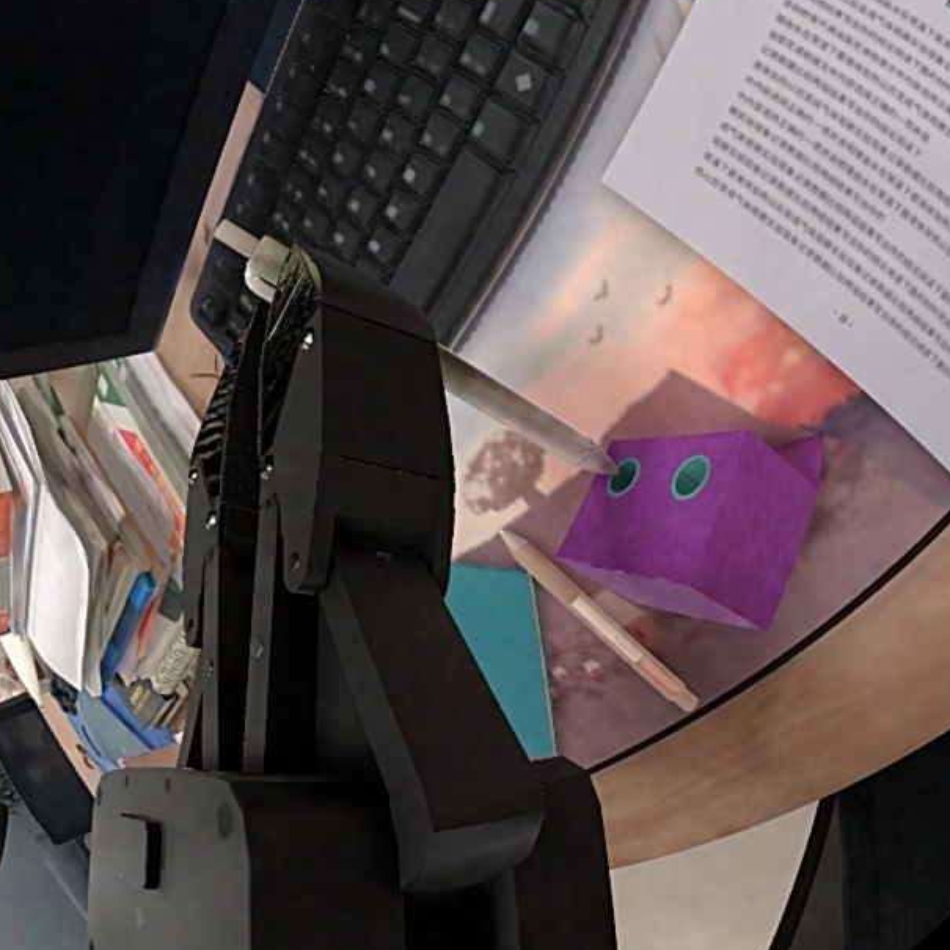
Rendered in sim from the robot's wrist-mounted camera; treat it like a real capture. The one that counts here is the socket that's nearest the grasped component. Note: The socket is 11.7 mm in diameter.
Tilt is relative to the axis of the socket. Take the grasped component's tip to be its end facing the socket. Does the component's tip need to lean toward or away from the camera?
It needs to lean toward the camera.
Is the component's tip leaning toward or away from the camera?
It's leaning away from the camera.
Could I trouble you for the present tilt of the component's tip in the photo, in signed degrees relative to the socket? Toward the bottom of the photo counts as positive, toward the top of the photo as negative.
-3°
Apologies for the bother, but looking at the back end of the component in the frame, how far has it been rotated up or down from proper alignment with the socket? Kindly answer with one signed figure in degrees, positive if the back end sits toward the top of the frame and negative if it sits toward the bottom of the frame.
-3°
